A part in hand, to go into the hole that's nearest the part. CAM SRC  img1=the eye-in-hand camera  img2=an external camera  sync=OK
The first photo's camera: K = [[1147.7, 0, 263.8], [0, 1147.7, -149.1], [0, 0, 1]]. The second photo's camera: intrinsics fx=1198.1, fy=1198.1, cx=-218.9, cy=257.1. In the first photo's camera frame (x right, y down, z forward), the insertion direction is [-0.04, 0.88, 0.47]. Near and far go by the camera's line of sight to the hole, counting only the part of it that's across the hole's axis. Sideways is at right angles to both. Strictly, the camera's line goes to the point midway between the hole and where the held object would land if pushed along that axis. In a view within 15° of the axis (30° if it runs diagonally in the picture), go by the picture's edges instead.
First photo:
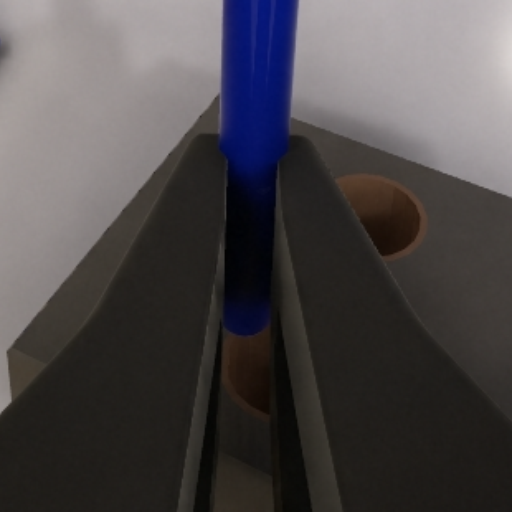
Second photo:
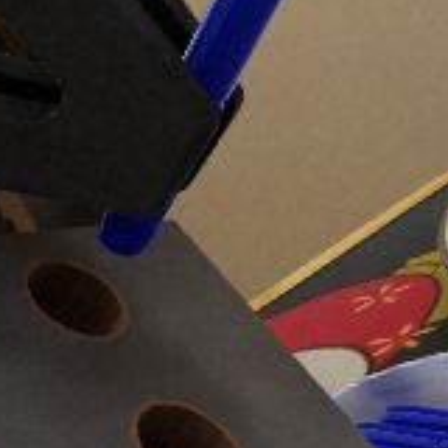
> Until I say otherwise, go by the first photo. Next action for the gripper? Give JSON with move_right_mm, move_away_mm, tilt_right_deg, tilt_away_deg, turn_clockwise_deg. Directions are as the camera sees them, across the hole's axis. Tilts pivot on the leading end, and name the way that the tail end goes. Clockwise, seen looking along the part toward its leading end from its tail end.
{"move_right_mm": 4.4, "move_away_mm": 0.1, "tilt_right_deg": 0, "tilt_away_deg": 4, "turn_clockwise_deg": 0}
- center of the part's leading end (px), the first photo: [244, 316]
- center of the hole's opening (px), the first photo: [286, 363]
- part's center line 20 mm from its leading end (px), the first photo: [252, 176]
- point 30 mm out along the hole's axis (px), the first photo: [302, 140]
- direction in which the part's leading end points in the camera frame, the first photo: [-0.04, 0.85, 0.53]
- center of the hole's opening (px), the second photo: [75, 298]
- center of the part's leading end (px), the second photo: [117, 245]
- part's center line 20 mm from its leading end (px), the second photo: [192, 103]
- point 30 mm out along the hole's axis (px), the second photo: [202, 94]
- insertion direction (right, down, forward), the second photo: [-0.28, 0.72, 0.63]
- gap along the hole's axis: 0.7 cm
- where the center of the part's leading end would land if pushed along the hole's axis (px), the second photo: [92, 284]
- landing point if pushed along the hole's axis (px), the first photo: [242, 360]

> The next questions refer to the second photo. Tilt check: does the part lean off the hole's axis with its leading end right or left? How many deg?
4° right

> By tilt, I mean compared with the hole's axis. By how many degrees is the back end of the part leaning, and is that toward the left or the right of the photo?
4°, toward the left.
